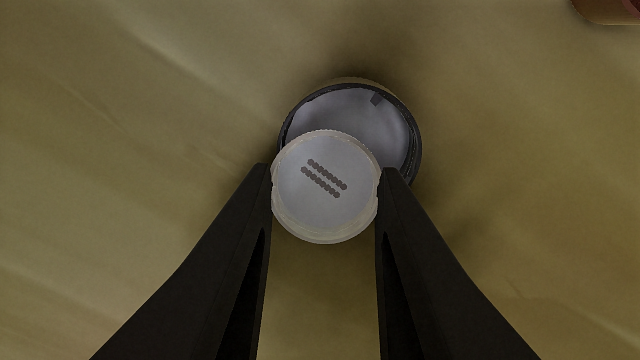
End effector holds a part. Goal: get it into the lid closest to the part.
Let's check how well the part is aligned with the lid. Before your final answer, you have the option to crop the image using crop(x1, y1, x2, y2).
crop(160, 0, 440, 280)
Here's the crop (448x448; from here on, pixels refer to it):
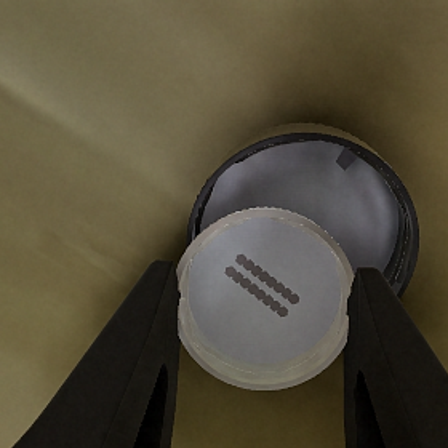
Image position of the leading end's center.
(264, 289)
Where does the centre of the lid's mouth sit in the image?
(301, 252)
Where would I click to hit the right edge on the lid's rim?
(413, 251)
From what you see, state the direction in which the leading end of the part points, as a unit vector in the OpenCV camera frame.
[0.02, -0.20, 0.98]
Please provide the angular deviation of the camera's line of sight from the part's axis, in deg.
12°
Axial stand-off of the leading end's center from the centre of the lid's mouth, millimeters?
4.5 mm
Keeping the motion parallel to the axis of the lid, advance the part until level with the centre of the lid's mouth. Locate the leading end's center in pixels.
(264, 279)
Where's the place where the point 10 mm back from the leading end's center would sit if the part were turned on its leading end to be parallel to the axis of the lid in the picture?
(262, 316)
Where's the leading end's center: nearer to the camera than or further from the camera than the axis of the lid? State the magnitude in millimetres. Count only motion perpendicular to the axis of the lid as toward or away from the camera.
Further, 5.4 mm
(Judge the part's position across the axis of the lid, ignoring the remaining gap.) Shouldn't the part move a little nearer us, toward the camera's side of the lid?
Yes
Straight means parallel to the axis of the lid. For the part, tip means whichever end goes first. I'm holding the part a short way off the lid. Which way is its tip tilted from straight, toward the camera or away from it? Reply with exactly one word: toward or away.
away
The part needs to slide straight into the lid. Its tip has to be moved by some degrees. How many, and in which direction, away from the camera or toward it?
14 degrees, toward the camera.
